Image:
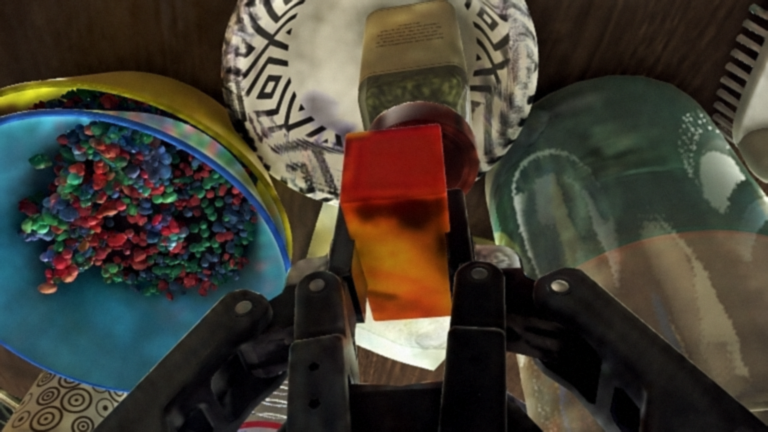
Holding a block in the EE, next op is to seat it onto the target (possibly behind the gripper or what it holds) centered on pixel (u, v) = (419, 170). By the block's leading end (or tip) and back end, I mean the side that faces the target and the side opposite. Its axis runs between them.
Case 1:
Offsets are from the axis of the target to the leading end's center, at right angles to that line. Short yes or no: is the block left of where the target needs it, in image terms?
Yes
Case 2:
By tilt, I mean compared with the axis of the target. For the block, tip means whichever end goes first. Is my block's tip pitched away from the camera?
No.
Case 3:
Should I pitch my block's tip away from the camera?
Yes.
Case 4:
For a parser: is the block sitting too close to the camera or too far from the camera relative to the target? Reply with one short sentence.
It is too close to the camera.
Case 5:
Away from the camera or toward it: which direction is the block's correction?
Away from the camera.
